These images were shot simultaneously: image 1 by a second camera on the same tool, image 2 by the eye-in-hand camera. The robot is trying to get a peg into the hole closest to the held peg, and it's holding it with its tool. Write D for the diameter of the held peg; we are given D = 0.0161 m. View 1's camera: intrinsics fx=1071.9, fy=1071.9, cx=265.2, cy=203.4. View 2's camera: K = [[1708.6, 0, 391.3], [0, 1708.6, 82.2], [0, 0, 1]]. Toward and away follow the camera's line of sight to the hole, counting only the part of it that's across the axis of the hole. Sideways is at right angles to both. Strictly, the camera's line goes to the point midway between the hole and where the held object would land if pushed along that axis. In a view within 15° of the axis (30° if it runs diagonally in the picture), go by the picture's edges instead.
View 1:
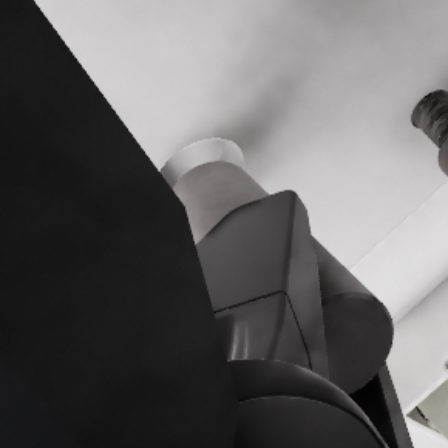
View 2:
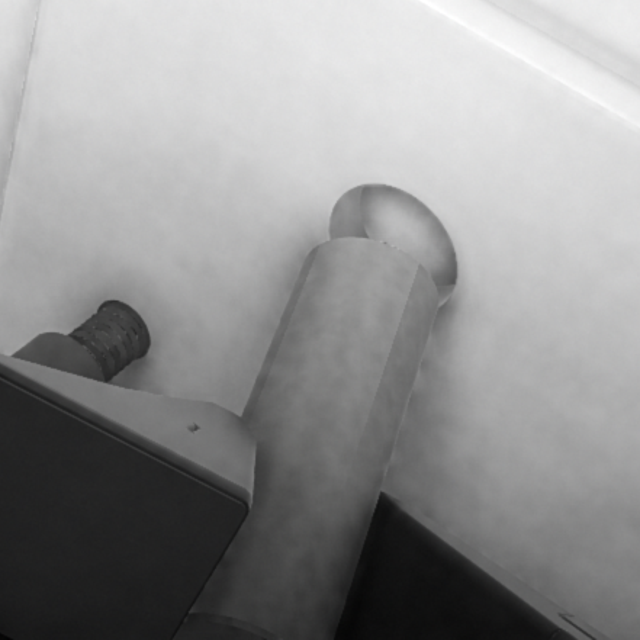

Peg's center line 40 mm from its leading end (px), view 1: x=311, y=316
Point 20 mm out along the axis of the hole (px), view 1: x=252, y=255
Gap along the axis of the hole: 7.4 mm
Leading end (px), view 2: x=370, y=285
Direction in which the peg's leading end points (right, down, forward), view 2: [0.25, -0.64, 0.73]
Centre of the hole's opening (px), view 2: x=391, y=251
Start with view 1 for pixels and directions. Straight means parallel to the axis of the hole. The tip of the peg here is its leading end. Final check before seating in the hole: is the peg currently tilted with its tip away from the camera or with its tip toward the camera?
It is tilted with its tip 20° away from the camera.
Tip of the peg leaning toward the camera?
No
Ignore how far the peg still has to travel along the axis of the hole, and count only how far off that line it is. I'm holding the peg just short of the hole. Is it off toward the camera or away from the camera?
It's off toward the camera.
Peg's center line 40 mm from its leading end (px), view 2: x=263, y=584
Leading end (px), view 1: x=211, y=204
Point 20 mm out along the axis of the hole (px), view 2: x=298, y=337
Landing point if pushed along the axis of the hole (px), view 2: x=403, y=254
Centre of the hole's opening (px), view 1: x=199, y=178
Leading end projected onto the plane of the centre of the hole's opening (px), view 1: x=192, y=177
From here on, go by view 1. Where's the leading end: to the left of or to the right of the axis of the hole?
Left
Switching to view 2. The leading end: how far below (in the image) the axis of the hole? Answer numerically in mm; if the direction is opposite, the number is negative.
1.3
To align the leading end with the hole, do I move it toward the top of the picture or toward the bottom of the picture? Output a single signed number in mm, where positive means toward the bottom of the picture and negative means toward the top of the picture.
-1.3
